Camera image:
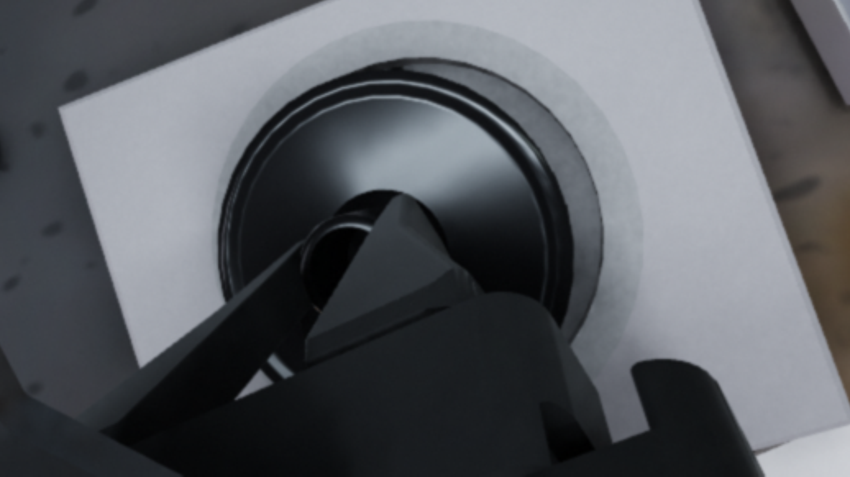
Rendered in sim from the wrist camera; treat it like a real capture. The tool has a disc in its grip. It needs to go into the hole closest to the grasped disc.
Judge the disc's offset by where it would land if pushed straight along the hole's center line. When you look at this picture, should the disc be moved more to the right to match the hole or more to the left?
right
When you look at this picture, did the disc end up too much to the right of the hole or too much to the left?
left
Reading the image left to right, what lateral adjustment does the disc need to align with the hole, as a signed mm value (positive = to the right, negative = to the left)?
+5 mm
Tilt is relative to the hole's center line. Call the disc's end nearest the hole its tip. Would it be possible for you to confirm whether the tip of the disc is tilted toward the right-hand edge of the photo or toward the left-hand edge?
It is tilted toward the right-hand edge.
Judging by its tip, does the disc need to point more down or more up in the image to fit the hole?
down
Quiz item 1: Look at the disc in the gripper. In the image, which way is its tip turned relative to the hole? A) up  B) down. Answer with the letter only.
A
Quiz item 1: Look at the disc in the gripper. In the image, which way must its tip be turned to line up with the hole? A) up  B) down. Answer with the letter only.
B
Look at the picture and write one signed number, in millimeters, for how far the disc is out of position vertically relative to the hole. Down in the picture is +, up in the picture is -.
+3 mm
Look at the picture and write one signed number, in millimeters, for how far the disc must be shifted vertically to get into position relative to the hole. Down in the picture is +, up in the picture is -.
-3 mm
